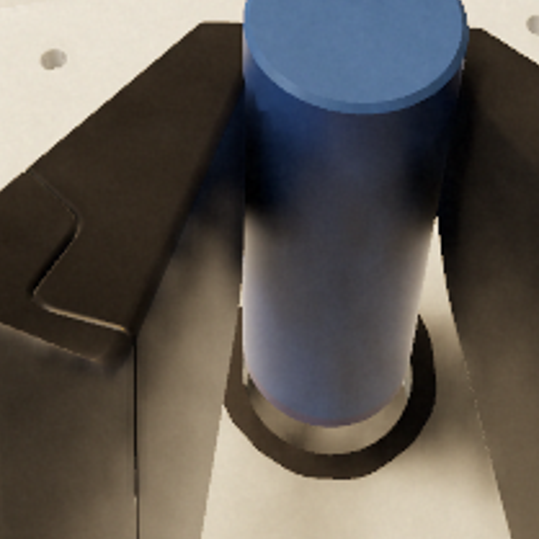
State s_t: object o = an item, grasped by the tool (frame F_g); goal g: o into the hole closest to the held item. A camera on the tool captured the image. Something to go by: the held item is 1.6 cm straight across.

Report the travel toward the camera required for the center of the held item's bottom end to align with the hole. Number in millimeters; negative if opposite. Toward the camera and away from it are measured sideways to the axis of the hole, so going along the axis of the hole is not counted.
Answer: -2
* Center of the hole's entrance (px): [326, 366]
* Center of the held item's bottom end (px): [325, 344]
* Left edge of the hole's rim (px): [242, 360]
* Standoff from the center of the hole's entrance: 8 mm

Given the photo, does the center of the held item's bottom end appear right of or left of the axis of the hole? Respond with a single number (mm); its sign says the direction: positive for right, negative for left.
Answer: 0

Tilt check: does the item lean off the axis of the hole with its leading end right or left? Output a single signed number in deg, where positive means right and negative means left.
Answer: -1.6

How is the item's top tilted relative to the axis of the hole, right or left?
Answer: Right
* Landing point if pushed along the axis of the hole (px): [324, 382]
